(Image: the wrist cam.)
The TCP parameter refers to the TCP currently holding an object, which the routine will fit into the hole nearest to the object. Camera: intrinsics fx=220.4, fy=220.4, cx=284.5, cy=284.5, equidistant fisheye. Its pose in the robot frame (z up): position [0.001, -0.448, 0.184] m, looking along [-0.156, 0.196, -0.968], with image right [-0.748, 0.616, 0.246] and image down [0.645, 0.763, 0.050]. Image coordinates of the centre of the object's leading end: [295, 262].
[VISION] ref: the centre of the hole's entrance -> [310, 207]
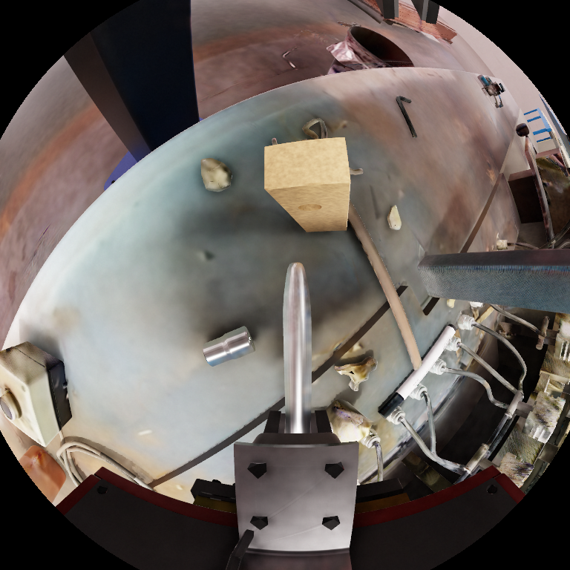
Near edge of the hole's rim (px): [310, 204]
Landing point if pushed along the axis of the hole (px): [294, 206]
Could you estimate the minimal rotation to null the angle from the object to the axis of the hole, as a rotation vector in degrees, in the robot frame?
[-4, 3, 2]
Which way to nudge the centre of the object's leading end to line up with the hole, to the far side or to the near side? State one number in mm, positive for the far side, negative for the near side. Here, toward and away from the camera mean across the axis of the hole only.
+3
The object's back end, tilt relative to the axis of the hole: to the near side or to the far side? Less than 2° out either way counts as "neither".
Near side
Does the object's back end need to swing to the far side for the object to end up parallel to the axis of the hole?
Yes
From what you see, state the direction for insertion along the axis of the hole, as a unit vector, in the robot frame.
[-0.62, -0.79, 0.00]
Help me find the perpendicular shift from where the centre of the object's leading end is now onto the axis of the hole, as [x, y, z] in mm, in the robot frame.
[-7.0, 5.5, 0.0]
